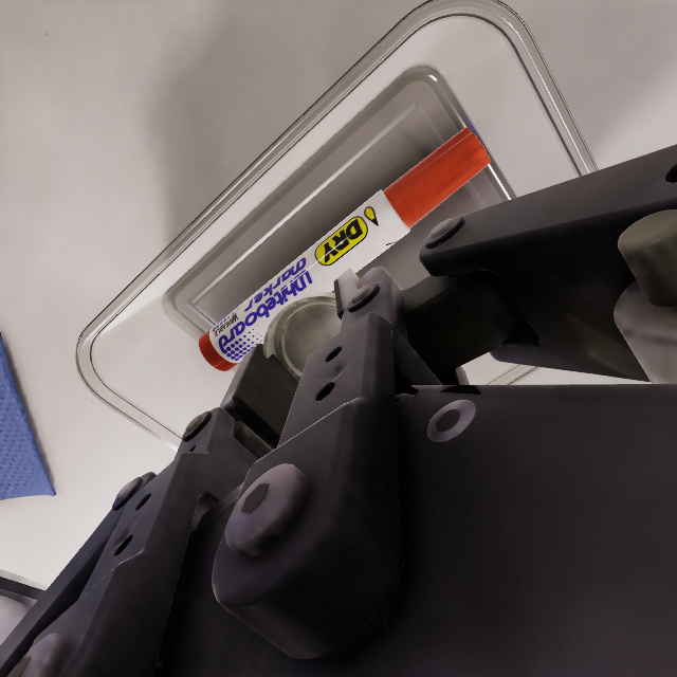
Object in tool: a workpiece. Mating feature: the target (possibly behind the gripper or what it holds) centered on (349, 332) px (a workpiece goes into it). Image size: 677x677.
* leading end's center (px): (322, 342)
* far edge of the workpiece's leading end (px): (325, 390)
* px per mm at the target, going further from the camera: 2.6
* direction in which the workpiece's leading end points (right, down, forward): [0.03, -0.27, 0.96]
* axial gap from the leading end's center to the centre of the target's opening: 6.9 mm
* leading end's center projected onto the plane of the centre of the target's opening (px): (322, 330)
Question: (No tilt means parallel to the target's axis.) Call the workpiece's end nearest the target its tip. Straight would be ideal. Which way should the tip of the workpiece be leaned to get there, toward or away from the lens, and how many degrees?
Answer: Toward the lens, 16°
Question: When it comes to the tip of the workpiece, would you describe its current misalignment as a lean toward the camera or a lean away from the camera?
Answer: Away
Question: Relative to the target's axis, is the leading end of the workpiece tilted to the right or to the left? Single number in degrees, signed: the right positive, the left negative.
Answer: 3
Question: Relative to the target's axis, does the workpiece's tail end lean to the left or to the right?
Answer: left
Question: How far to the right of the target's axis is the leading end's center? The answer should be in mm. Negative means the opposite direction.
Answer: -8.8
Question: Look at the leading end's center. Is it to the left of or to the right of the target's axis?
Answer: left
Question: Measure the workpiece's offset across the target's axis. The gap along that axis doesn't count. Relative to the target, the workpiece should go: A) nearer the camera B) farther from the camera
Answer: B
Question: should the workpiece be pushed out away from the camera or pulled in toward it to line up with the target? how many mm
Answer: pushed out away from the camera, 1.3 mm
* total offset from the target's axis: 8.9 mm
